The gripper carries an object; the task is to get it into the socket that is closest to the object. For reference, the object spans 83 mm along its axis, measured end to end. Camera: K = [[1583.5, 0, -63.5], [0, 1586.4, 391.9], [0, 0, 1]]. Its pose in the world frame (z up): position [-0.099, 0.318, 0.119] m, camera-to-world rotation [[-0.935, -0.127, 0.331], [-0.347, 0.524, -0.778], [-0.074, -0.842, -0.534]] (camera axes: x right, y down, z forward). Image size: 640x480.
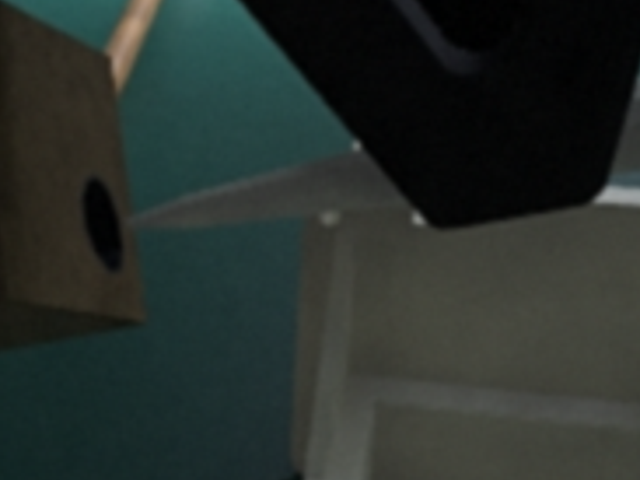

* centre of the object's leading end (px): [127, 223]
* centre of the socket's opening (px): [103, 225]
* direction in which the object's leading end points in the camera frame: [-0.88, 0.13, 0.46]
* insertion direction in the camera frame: [-0.86, 0.15, 0.49]
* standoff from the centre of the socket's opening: 1.9 mm
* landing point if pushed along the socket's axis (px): [110, 227]

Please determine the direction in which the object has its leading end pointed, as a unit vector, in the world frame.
[0.96, 0.02, -0.29]

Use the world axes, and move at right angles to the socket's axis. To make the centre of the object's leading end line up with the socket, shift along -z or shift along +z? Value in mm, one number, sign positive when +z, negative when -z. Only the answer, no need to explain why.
+0.8

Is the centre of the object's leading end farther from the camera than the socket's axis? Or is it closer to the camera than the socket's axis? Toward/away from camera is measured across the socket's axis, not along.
farther

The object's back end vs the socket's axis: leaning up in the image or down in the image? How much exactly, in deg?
1° down

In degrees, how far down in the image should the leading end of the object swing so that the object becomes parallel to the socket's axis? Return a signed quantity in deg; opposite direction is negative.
+1
